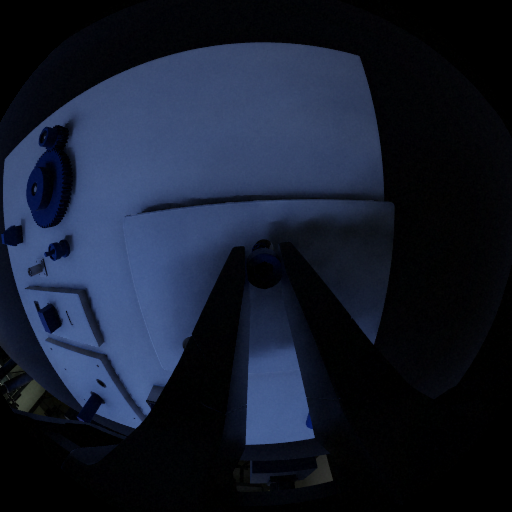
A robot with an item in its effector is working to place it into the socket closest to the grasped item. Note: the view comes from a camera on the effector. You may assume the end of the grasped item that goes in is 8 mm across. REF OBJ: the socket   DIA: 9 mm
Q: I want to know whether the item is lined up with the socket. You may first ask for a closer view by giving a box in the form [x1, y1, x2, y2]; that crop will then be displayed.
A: [210, 190, 310, 290]
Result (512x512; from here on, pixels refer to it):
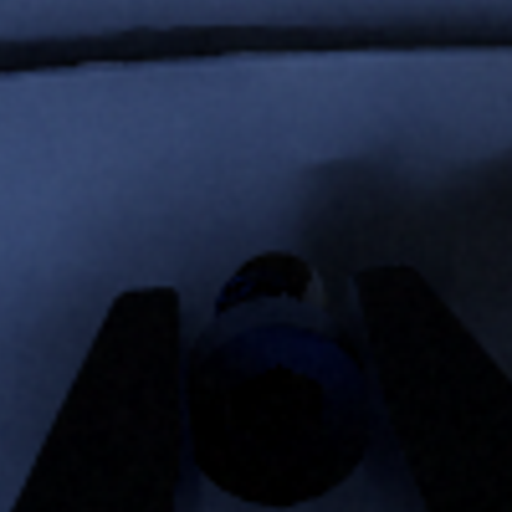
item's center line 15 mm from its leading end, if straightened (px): (267, 352)
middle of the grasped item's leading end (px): (259, 309)
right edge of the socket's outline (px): (324, 300)
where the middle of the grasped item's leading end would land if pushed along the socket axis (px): (258, 303)
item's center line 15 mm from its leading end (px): (268, 358)
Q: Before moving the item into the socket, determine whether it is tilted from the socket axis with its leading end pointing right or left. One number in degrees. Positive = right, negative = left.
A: 0
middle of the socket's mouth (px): (276, 300)
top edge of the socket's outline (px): (276, 252)
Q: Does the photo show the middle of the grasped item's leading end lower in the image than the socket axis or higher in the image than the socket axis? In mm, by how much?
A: 0 mm
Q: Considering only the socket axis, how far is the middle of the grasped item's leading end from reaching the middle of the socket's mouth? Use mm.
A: Can't tell exactly from nearly end-on: roughly 1 to 12 mm. A side view would help.
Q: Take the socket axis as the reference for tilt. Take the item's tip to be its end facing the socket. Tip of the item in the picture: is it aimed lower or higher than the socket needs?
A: higher
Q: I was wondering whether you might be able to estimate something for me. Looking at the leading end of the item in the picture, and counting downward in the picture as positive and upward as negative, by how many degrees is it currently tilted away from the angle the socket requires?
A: -2°
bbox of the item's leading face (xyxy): [214, 265, 303, 352]
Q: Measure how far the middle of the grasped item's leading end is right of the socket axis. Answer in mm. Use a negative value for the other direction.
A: -2
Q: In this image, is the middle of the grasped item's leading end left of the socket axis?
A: yes
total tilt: 2°
